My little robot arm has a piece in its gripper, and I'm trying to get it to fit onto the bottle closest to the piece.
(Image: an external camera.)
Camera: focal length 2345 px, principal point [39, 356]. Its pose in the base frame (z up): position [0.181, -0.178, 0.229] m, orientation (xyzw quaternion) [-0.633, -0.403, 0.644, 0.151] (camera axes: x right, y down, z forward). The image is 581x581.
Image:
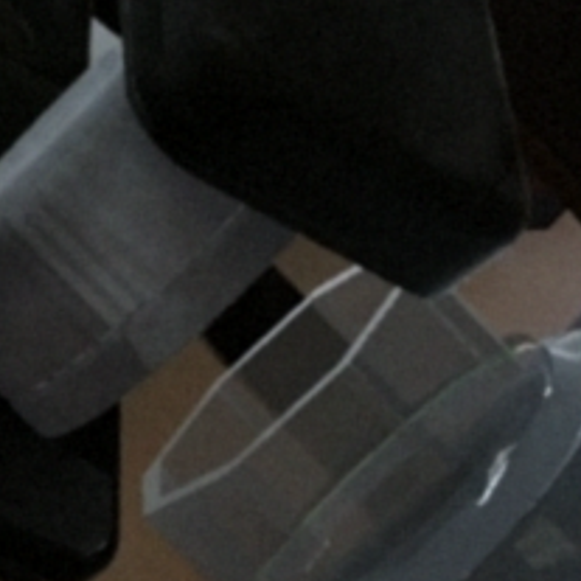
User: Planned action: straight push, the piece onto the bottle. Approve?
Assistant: No. Move the piece 2.2 mm left and 4.1 mm to the far side. Then push it straight on.

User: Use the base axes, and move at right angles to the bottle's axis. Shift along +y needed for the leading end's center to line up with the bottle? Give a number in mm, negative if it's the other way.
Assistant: -3.2

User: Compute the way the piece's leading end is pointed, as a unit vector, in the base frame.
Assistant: [0.00, 0.02, -1.00]

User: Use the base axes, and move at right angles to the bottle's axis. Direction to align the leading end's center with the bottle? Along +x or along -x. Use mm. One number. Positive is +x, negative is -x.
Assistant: -3.4

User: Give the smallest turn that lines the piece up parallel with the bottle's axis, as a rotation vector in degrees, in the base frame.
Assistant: [-1, 0, 0]

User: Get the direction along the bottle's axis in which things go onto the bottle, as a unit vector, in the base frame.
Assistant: [0.00, 0.00, -1.00]
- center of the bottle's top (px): [276, 373]
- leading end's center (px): [219, 258]
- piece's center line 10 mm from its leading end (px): [95, 133]
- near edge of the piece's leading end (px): [250, 286]
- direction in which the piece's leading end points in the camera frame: [0.71, 0.69, 0.12]

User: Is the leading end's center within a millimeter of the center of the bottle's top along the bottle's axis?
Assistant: no
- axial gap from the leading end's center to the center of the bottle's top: 7.9 mm
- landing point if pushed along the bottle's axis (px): [314, 357]
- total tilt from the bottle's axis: 1 deg
